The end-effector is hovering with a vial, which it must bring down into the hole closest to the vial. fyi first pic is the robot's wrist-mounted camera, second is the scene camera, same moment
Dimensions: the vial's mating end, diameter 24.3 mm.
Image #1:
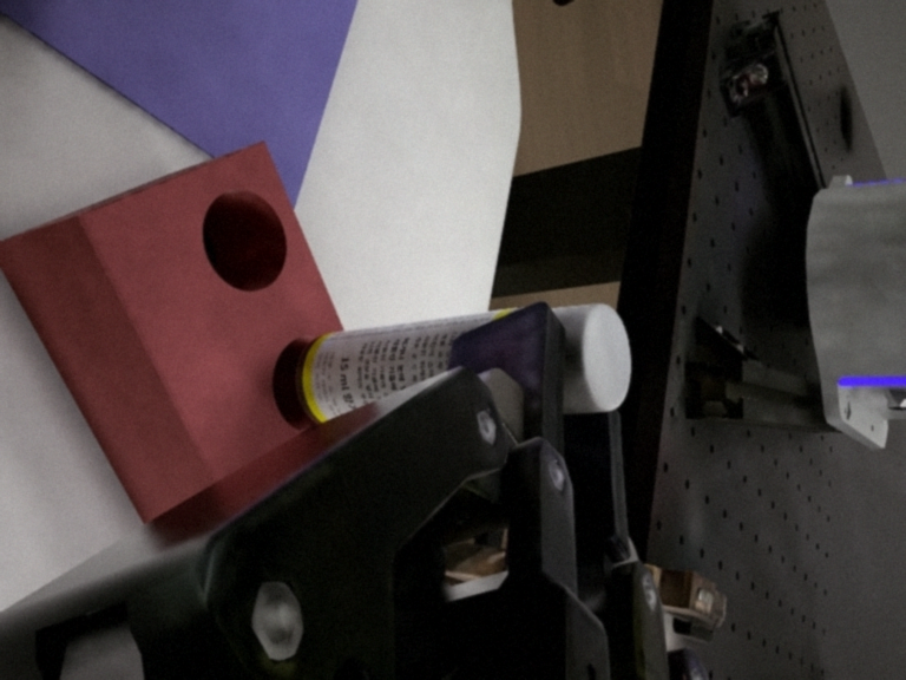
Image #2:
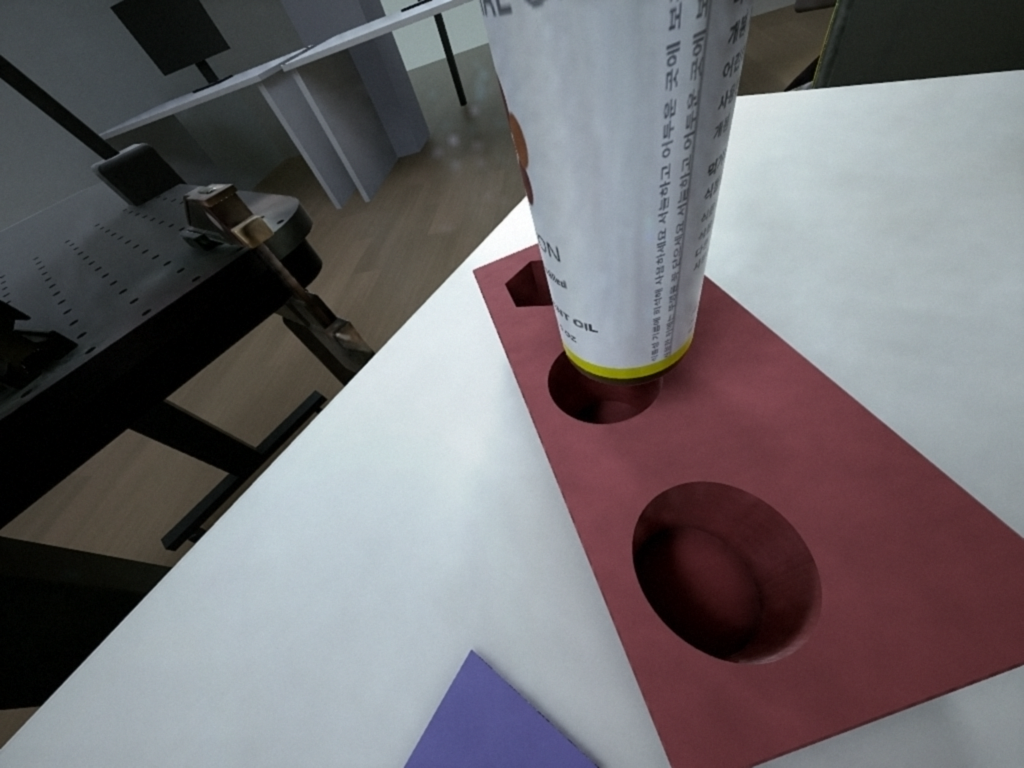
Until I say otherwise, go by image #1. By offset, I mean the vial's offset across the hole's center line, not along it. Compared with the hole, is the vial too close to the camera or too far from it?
Too close
